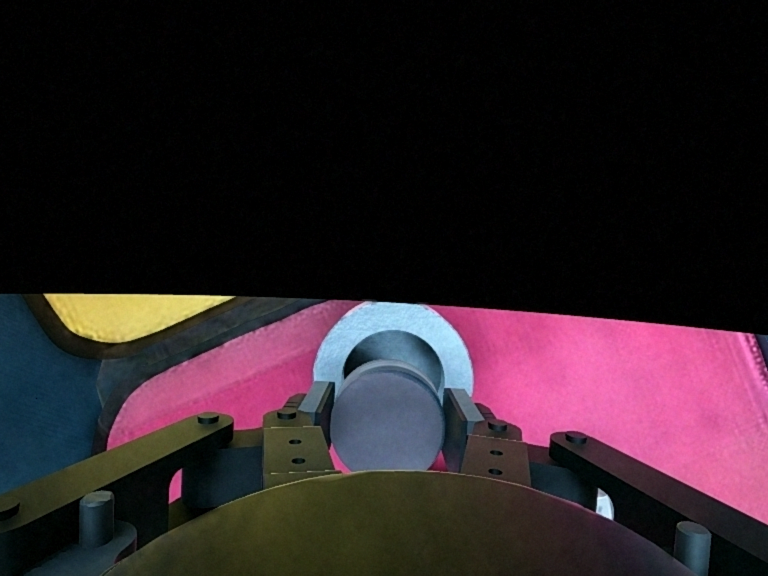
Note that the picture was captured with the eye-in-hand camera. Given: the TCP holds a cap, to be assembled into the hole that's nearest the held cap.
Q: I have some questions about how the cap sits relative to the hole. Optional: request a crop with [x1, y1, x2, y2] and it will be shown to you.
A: [250, 300, 480, 530]
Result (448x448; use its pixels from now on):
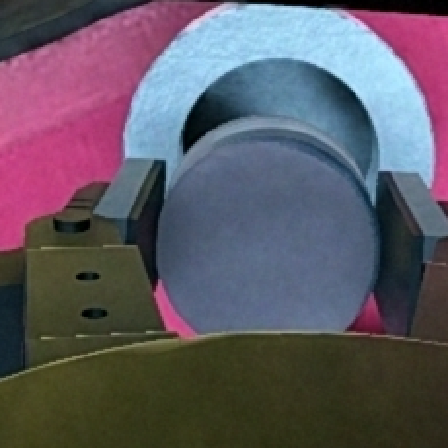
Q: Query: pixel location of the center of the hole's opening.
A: [278, 158]
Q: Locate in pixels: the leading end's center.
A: [267, 216]
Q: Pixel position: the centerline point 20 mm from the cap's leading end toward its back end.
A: [268, 251]
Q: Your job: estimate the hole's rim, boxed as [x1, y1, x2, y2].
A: [177, 58, 379, 258]
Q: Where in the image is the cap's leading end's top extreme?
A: [267, 113]
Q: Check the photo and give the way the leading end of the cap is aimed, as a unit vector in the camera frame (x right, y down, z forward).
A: [0.00, -0.05, 1.00]
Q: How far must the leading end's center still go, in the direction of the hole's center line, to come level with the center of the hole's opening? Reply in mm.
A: Hard to tell from nearly end-on: probably 6 to 26 mm. A side view would help.
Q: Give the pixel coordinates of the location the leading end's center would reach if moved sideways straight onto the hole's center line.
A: [279, 172]
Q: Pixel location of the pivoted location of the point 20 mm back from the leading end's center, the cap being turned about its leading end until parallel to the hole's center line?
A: [267, 251]
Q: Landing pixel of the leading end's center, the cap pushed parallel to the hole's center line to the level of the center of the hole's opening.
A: [267, 199]
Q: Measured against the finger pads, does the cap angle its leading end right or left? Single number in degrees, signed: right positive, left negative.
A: 0
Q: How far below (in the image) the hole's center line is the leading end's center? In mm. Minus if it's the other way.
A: 8.4
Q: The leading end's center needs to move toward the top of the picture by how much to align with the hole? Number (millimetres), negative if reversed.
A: 8.4
